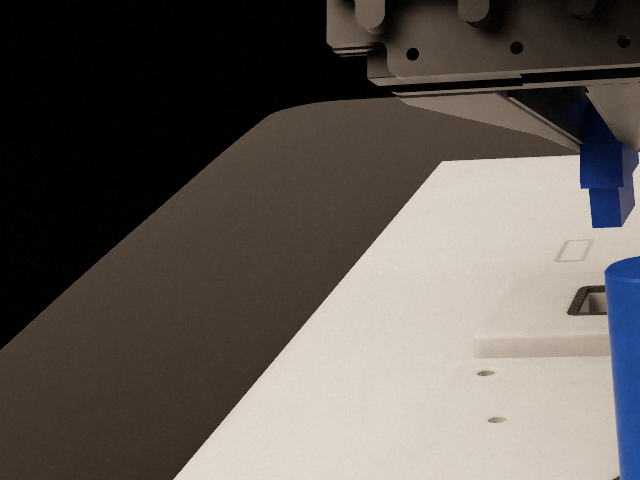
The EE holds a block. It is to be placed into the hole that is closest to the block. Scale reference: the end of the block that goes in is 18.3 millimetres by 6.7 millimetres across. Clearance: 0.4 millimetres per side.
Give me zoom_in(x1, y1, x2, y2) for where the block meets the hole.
zoom_in(290, 90, 640, 440)
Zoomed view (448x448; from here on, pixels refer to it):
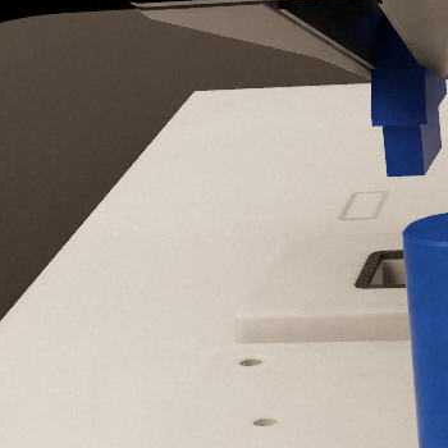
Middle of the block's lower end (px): (414, 161)
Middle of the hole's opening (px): (393, 268)
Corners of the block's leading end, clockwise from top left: (405, 148), (442, 147), (424, 175), (386, 177)
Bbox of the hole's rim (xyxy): [365, 252, 421, 285]
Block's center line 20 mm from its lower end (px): (405, 52)
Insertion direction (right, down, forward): [0.10, 0.96, 0.25]
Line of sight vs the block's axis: 75°
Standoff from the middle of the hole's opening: 21.9 mm
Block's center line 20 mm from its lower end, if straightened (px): (406, 51)
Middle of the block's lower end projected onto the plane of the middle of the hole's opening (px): (423, 279)
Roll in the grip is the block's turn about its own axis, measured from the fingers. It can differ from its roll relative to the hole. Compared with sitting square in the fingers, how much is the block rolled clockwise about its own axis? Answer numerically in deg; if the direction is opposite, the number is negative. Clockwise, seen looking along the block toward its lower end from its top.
1
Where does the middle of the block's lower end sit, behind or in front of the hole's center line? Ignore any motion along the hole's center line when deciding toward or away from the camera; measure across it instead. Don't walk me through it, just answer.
In front
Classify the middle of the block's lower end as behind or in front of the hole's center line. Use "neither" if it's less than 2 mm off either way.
In front
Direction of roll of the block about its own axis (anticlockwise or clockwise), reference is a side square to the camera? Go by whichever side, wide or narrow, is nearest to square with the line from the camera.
Clockwise
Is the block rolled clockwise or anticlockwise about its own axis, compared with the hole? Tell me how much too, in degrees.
Clockwise, 3°
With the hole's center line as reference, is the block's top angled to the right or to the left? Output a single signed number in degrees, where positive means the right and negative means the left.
-1
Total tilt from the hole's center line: 1°
